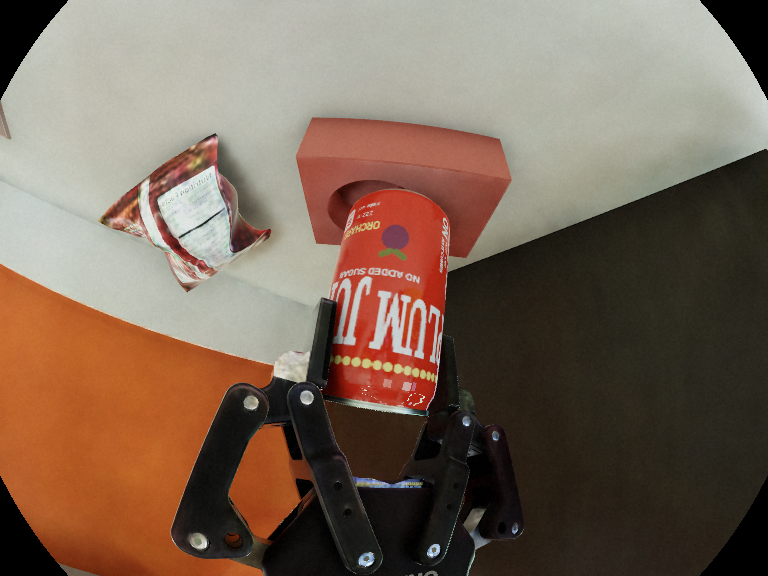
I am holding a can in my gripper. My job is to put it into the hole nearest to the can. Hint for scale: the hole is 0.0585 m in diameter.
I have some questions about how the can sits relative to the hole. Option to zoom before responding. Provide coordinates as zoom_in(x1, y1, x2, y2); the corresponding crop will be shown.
zoom_in(170, 60, 600, 490)
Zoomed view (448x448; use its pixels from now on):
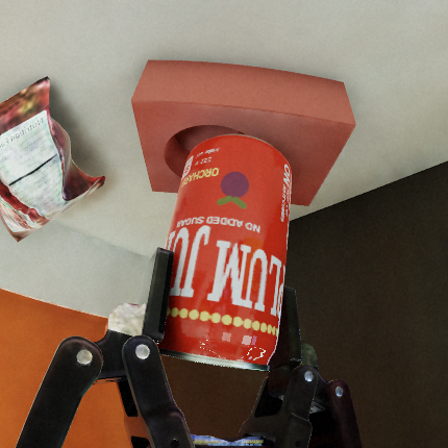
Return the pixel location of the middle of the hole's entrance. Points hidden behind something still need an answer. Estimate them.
x=213, y=160
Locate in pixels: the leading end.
x=240, y=162
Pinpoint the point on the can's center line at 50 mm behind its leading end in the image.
x=226, y=246
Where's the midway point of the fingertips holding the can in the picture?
x=223, y=272
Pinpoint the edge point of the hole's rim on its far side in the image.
x=212, y=187
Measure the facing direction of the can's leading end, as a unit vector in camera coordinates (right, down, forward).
[0.15, -0.91, 0.39]
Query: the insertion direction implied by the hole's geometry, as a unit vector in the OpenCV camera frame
[0.07, -0.91, 0.41]
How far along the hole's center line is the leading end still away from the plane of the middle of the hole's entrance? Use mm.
7.1 mm
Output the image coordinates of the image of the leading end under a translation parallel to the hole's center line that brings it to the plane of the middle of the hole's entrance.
x=240, y=153
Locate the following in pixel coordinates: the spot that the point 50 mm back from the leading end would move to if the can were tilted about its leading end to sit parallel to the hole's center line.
x=235, y=247
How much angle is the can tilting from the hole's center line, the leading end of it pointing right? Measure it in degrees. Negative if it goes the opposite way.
5
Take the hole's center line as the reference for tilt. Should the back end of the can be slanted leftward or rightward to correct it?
It should be slanted rightward.
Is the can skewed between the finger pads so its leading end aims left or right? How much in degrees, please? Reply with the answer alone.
0°
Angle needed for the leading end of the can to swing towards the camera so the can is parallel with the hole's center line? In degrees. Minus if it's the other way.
-1
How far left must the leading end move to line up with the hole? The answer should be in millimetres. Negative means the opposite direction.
15.3
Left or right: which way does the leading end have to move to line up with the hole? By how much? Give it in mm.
Left, 15.3 mm
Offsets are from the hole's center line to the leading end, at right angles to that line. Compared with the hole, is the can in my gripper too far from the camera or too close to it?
It's too close to the camera.
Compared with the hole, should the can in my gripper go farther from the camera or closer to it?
It should go farther from the camera.
